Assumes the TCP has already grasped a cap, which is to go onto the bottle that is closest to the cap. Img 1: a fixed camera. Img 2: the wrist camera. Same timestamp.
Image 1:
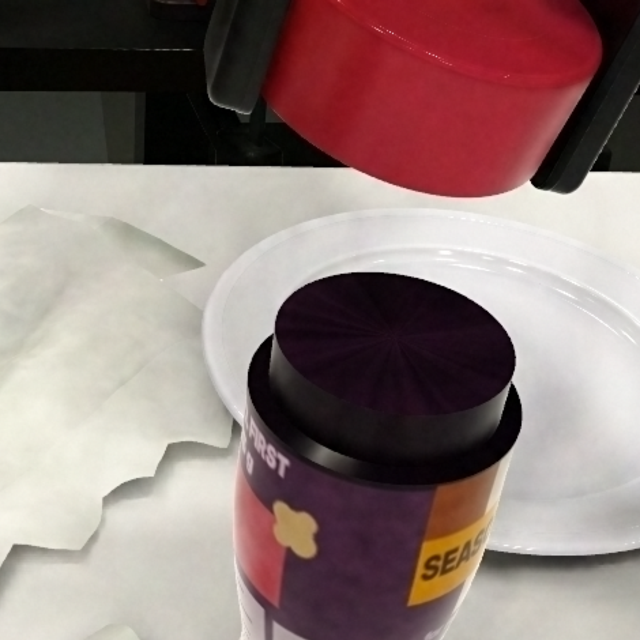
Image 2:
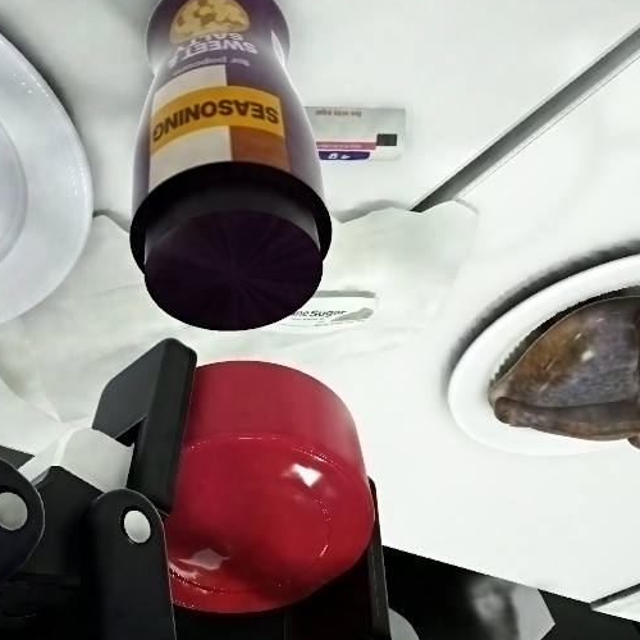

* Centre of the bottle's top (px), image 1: [395, 337]
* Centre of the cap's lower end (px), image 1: [395, 94]
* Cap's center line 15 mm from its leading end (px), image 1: [435, 9]
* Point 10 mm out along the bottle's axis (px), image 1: [404, 289]
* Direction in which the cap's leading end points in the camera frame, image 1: [-0.31, 0.67, 0.67]
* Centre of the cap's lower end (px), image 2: [238, 453]
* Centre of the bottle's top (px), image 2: [234, 275]
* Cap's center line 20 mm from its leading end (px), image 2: [242, 534]
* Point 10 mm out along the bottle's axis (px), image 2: [236, 308]
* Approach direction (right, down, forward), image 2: [-0.09, -0.73, 0.68]
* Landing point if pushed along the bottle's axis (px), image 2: [229, 301]
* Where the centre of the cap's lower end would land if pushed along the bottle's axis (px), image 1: [357, 311]

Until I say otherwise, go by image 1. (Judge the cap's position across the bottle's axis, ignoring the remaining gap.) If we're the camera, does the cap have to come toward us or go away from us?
toward us

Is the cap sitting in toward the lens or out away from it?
out

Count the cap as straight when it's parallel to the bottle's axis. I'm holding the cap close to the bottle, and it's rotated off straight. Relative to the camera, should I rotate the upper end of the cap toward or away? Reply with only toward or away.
away

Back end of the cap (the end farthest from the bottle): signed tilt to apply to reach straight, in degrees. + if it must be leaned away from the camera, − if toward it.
7.0°

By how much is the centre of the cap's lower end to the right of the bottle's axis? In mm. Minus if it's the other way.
-7

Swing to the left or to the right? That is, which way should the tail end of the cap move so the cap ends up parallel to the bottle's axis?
Left

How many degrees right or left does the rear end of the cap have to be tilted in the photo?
13.9° left.

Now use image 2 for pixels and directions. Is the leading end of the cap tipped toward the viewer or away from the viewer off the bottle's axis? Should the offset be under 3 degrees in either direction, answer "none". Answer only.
Away
